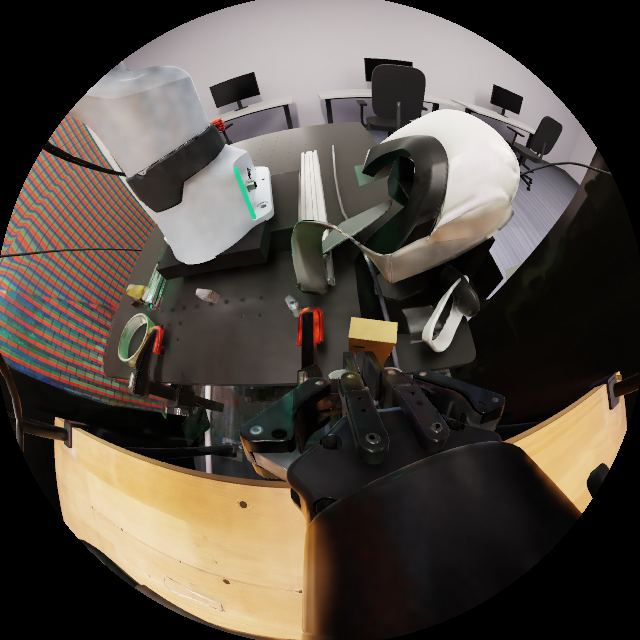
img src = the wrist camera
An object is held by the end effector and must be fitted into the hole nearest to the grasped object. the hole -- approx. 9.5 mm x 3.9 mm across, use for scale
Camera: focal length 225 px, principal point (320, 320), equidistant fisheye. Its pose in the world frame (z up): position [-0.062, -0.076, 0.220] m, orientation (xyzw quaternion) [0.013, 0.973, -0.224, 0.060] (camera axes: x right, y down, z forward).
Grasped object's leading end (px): (361, 351)
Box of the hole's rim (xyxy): [353, 345, 364, 348]
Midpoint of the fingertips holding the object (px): (357, 363)
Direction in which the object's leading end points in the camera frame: [0.20, -0.96, 0.18]
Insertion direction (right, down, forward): [0.19, -0.89, 0.41]
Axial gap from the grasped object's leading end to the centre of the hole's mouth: 4.2 mm
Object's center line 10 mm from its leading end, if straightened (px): (359, 363)
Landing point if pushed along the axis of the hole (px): (361, 346)
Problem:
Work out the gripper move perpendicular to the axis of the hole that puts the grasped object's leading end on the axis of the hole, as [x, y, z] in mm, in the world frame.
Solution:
[2.3, -0.4, -1.7]
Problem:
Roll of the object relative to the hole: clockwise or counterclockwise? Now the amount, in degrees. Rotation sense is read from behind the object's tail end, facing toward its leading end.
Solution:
Unclear from this view: somewhere between 32° clockwise and 15° counterclockwise. I'd look again from closer, or from another side.
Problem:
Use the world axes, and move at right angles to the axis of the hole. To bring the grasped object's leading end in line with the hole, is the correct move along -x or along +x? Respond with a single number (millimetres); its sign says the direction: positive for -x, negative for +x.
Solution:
-2.3
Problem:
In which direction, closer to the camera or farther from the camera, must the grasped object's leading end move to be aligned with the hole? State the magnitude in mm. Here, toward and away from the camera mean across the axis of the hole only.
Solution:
Unclear from this view: somewhere between 2.0 mm closer and 9.0 mm farther. I'd look again from closer, or from another side.
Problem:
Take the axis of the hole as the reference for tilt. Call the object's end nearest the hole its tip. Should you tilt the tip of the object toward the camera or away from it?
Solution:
away
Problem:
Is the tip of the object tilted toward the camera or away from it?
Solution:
toward
